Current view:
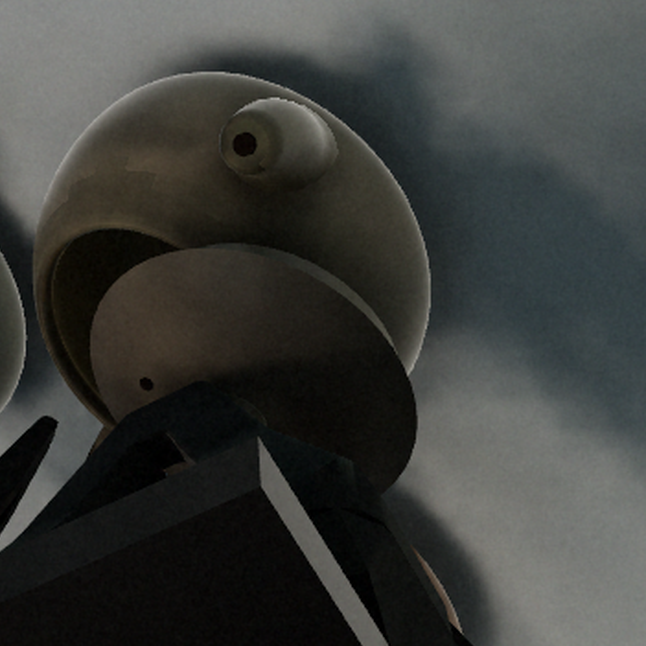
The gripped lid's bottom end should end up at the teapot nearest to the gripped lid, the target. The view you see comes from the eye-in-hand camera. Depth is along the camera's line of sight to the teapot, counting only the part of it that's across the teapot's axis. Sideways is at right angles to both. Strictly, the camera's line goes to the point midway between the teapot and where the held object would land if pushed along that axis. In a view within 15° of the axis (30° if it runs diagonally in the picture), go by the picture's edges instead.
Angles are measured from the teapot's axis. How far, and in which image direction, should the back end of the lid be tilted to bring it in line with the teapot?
10° to the left
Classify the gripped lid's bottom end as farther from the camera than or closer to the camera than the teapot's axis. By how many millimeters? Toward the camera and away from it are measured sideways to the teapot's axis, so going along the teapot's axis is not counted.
closer, 24.0 mm
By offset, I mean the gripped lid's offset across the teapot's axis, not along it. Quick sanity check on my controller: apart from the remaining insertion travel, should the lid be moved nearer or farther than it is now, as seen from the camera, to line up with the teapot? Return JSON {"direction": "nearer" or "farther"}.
{"direction": "farther"}
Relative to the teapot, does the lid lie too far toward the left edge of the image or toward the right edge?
It lies too far toward the right edge.
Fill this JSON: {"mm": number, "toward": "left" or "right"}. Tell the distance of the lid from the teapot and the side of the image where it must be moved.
{"mm": 14.5, "toward": "left"}
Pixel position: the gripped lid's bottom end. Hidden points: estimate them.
(265, 359)
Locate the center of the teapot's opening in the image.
(153, 349)
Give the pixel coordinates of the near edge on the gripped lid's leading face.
(345, 280)
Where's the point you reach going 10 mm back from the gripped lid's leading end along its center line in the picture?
(244, 399)
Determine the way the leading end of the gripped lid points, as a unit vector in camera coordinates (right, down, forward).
[0.34, -0.60, 0.72]
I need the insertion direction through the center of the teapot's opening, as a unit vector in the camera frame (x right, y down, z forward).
[0.50, -0.52, 0.69]
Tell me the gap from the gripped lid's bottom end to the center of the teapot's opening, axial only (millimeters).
5.9 mm
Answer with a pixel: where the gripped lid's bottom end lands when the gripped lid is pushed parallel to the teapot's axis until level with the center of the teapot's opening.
(283, 340)
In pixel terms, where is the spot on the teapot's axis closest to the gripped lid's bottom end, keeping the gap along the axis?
(134, 367)
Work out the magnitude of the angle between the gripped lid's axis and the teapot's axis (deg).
11°
